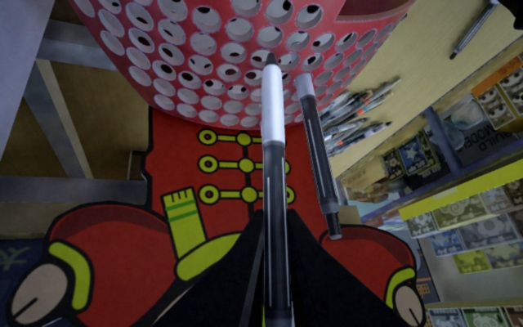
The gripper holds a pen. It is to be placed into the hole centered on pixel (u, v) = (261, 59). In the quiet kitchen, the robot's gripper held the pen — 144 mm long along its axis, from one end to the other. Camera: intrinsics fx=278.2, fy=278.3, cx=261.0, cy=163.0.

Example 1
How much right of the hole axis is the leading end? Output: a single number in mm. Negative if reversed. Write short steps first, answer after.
Leading end at x=271, y=53, hole at x=261, y=59
Gap along the axis ≈ 2.9 mm
Pushed straight in, it lands at x=270, y=50
Its miss has a component of 10.0 px right
Scale that way ≈ 1.79 px/mm
Offset = 10.0 / 1.79 = 5.6 mm
Answer: 5.6

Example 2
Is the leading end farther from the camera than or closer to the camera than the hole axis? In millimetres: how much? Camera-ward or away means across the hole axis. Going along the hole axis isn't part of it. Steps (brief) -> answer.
Leading end at x=271, y=53, hole at x=261, y=59
Gap along the axis ≈ 2.9 mm
Pushed straight in, it lands at x=270, y=50
Its miss has a component of 6.9 px closer to the camera
Scale that way ≈ 1.41 px/mm
Offset = 6.9 / 1.41 = 4.9 mm
Answer: closer, 4.9 mm

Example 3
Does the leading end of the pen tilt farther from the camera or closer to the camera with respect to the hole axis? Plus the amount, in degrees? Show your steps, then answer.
If it were straight, the pen would be seen about 42° from end-on
It's seen about 43° from end-on
Its rear end leans 43 - 42 = 1° farther from the camera, so its leading end points closer to the camera
Answer: closer, 1°

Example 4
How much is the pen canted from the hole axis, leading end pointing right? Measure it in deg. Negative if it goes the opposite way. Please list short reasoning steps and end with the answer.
Leading end at x=271, y=53
50 mm back along its center line: x=273, y=132
If it were straight, that would be at x=284, y=129
The difference has a component of 11.7 px left
At about 2.14 px/mm, that's 11.7 / 2.14 = 5.5 mm
Its rear end leans asin(5.5 / 50) = 6° that way, so its leading end points right
Answer: 6

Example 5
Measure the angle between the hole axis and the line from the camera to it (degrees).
43°

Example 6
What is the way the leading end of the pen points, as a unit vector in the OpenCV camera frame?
[0.00, -0.90, 0.43]

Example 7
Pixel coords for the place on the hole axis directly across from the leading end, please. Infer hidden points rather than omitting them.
x=262, y=62

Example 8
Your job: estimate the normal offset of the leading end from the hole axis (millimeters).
7.4 mm
